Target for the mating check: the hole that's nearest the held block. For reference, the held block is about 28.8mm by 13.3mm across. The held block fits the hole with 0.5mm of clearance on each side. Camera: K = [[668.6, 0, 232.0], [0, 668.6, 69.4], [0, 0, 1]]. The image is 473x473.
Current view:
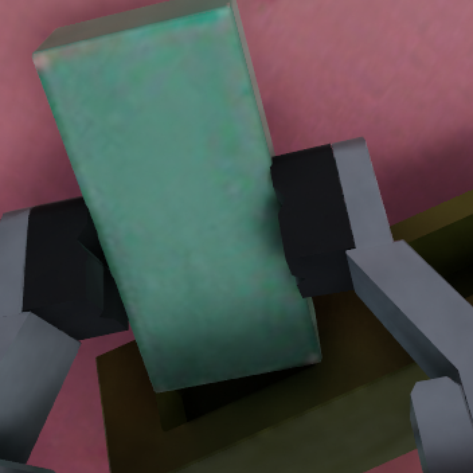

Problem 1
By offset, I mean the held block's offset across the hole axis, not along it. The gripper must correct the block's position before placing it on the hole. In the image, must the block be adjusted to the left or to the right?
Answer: To the left
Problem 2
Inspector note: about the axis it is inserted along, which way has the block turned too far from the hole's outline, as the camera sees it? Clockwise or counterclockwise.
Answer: clockwise
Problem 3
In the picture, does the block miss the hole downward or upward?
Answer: It misses downward in the picture.
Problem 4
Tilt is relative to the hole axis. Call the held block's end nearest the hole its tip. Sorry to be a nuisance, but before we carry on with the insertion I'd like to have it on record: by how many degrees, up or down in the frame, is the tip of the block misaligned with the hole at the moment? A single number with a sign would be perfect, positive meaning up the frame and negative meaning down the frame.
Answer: -23°
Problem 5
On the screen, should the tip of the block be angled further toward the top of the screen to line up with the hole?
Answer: Yes
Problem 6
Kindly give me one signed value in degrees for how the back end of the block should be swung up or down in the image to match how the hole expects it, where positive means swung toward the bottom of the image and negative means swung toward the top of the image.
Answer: +23°
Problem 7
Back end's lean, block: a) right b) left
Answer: a
